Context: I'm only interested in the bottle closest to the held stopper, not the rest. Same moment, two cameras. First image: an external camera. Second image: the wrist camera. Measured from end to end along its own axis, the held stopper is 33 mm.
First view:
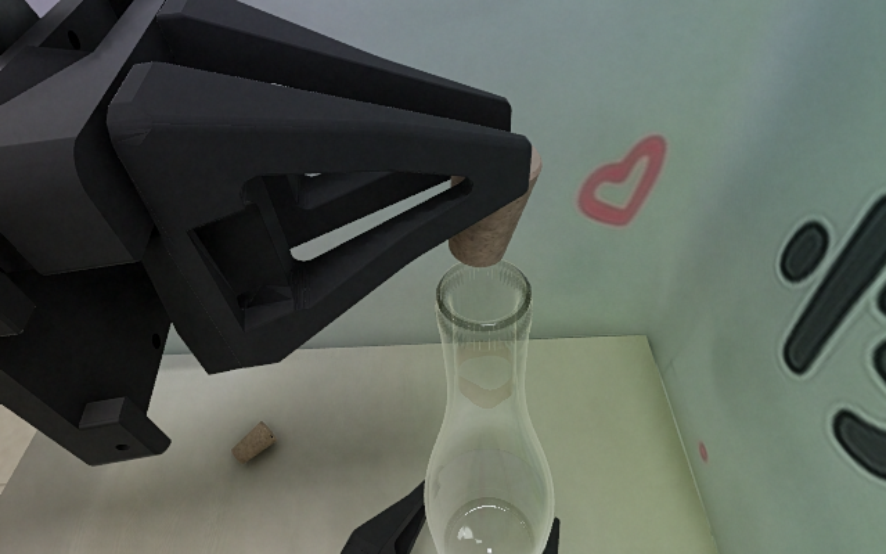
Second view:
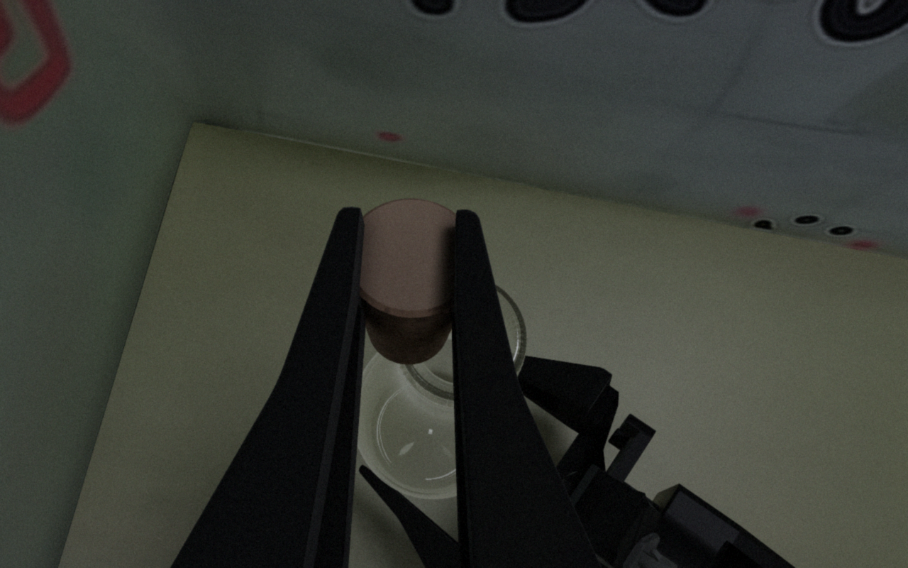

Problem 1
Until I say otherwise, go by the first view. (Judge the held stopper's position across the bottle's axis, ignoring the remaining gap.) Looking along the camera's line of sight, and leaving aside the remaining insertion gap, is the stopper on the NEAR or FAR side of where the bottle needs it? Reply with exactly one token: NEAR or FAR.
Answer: FAR
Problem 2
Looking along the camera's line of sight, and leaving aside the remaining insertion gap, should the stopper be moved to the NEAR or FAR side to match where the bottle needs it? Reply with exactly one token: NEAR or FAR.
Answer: NEAR
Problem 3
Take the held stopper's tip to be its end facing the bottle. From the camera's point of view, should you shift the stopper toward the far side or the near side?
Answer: The near side
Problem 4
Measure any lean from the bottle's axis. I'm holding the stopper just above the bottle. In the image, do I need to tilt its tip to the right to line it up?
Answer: Yes
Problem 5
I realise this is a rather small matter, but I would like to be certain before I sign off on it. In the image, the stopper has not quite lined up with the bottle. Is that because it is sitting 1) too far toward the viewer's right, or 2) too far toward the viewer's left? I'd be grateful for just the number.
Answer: 2
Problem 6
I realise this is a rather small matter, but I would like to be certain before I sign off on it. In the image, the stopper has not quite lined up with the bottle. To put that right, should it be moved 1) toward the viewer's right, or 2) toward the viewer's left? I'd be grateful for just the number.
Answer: 1
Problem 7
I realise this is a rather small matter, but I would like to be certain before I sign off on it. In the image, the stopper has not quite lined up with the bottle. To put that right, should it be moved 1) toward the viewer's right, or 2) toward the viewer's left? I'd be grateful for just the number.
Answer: 1
